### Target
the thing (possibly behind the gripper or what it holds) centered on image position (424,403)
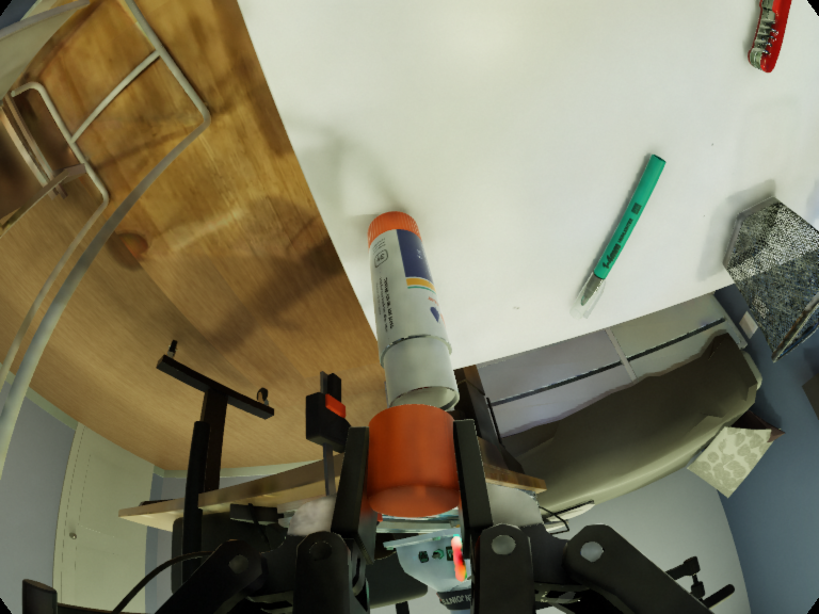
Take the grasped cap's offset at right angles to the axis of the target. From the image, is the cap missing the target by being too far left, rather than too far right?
Yes
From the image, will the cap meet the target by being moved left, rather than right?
No
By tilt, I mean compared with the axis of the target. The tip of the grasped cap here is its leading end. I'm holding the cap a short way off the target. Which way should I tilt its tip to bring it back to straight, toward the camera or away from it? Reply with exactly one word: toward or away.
toward
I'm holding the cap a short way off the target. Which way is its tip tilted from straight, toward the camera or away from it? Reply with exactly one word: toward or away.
away
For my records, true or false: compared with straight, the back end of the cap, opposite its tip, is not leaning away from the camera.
True
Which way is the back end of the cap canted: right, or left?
It's canted left.
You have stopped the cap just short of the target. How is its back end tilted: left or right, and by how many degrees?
Left, 5°
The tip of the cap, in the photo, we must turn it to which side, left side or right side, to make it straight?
left
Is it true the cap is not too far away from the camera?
Yes
